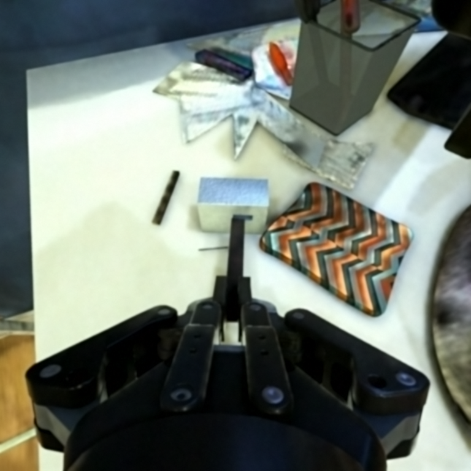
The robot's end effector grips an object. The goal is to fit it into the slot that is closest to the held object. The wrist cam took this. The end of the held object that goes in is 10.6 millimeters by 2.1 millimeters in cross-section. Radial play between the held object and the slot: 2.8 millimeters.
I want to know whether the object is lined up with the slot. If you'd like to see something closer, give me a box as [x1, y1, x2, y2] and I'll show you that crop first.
[190, 160, 290, 260]
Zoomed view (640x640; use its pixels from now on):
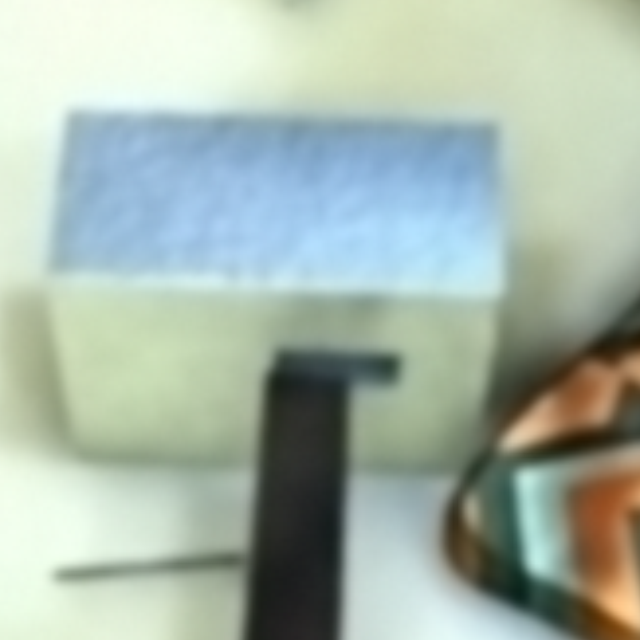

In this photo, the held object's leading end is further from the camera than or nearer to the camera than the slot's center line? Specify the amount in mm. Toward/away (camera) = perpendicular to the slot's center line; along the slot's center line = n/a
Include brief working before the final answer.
Leading end at x=306, y=378, slot at x=336, y=369
Gap along the axis ≈ 4.9 mm
Pushed straight in, it lands at x=308, y=344
Its miss has a component of 23.1 px nearer to the camera
Scale that way ≈ 4.58 px/mm
Offset = 23.1 / 4.58 = 5.0 mm
=> nearer, 5.0 mm

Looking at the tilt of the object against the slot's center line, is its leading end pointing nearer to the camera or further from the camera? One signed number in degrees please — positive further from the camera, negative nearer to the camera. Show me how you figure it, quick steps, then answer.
If it were straight, the object would be seen about 56° from end-on
It's seen about 46° from end-on
Its back end leans 56 - 46 = 10° nearer to the camera, so its leading end points further from the camera
=> 10

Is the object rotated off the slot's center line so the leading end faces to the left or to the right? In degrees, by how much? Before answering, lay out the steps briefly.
Leading end at x=306, y=378
30 mm back along its center line: x=298, y=571
If it were straight, that would be at x=297, y=599
The difference has a component of 0.1 px to the right
At about 8.94 px/mm, that's 0.1 / 8.94 = 0.0 mm
Its back end leans asin(0.0 / 30) = 0° that way
=> 0°

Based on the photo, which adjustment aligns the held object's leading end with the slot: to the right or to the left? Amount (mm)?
right, 3.6 mm
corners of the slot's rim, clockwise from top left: x=271, y=349, x=403, y=353, x=399, y=388, x=272, y=383
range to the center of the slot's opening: 24.4 cm
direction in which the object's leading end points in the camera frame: [0.04, -0.75, 0.66]
